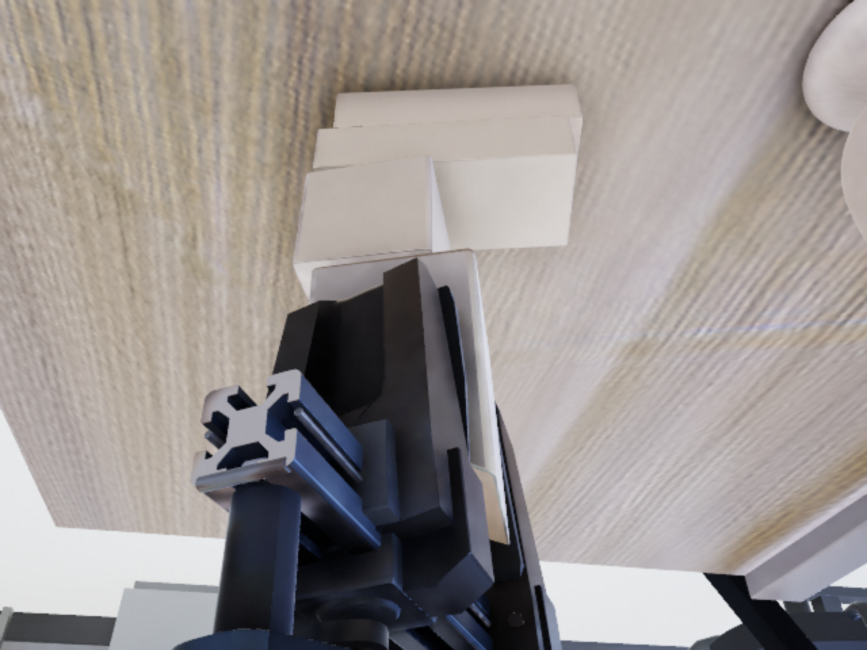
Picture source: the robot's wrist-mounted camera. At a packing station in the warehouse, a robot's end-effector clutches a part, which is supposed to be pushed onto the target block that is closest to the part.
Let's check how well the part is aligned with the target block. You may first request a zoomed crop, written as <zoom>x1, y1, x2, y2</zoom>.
<zoom>200, 50, 590, 440</zoom>
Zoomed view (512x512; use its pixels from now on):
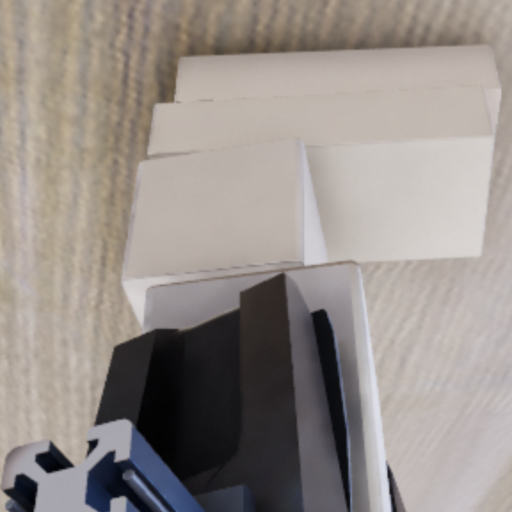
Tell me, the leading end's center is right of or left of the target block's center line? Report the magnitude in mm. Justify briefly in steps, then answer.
Leading end at [267, 342], target block at [231, 333]
Gap along the axis ≈ 11.6 mm
Pushed straight on, it lands at [268, 284]
Its miss has a component of 34.8 px right
Scale that way ≈ 6.28 px/mm
Offset = 34.8 / 6.28 = 5.5 mm
Final answer: Right, 5.5 mm
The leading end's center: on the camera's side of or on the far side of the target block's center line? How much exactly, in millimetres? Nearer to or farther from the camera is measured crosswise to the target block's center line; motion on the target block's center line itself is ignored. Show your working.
Leading end at [267, 342], target block at [231, 333]
Gap along the axis ≈ 11.6 mm
Pushed straight on, it lands at [268, 284]
Its miss has a component of 49.4 px towards the camera
Scale that way ≈ 4.19 px/mm
Offset = 49.4 / 4.19 = 11.8 mm
Final answer: Camera's side, 11.8 mm
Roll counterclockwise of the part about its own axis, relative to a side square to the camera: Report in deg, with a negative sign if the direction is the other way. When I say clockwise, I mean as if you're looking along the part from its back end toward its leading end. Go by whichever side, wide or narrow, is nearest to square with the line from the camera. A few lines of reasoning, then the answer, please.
Across its leading end, its midline runs from [167, 354] to [369, 329]
Square to the camera, that would run from [164, 343] to [369, 341]
So it's rolled about 10° counterclockwise
Final answer: 10
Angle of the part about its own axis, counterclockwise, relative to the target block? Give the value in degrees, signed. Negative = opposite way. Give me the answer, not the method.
-1
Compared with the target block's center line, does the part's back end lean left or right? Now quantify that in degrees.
Right, 1°
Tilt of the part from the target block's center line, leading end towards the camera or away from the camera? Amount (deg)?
Away, 1°
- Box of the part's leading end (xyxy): [139, 254, 378, 414]
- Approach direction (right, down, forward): [-0.01, -0.78, 0.63]
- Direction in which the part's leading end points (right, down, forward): [-0.03, -0.76, 0.64]
